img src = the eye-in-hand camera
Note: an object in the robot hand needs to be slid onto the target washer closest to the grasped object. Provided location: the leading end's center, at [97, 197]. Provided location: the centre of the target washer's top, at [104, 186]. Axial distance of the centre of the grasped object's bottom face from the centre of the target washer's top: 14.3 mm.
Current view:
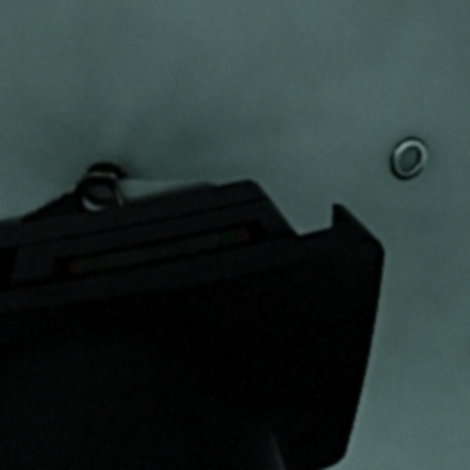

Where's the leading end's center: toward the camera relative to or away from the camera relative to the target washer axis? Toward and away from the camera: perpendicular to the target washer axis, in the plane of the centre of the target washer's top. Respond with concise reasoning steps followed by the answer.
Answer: Leading end at [97, 197], target washer at [104, 186]
Gap along the axis ≈ 14.3 mm
Pushed straight on, it lands at [98, 179]
Its miss has a component of 7.2 px toward the camera
Scale that way ≈ 2.32 px/mm
Offset = 7.2 / 2.32 = 3.1 mm
Answer: Toward
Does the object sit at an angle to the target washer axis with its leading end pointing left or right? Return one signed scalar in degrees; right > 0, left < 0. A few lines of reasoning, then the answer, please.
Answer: Leading end at [97, 197]
10 mm back along its center line: [98, 211]
If it were straight, that would be at [97, 211]
The difference has a component of 1.5 px right
At about 2.96 px/mm, that's 1.5 / 2.96 = 0.5 mm
Its tail end leans asin(0.5 / 10) = 3° that way, so its leading end points left
Answer: -3
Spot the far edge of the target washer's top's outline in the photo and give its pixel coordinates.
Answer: [104, 208]
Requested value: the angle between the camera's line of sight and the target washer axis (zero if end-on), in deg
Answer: 28°
